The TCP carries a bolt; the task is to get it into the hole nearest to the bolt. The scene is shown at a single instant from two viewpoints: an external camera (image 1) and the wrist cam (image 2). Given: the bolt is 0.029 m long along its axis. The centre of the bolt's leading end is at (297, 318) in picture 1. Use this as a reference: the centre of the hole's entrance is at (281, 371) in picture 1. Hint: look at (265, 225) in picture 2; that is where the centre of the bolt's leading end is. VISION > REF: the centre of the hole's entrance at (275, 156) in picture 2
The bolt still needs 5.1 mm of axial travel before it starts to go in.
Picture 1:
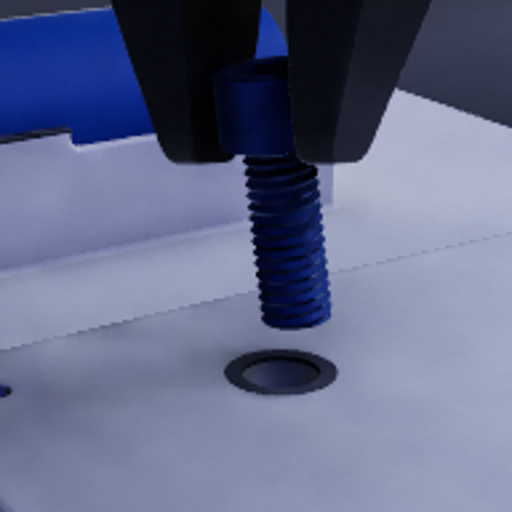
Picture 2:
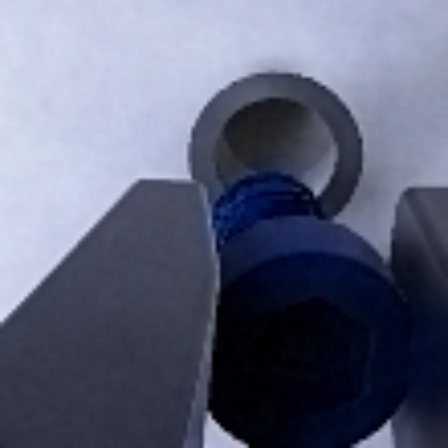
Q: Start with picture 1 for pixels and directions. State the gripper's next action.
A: Swing the bolt's tail end 7 degrees right, pivoting on its leading end. Shift the bolt 1.8 mm left and 3.3 mm towards the camera. Then guide it straight in.
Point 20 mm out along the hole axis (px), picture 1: (283, 198)
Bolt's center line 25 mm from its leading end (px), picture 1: (274, 99)
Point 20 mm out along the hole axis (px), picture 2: (265, 240)
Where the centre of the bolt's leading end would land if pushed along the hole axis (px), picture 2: (268, 204)
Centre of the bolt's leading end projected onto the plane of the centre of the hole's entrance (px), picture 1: (296, 360)
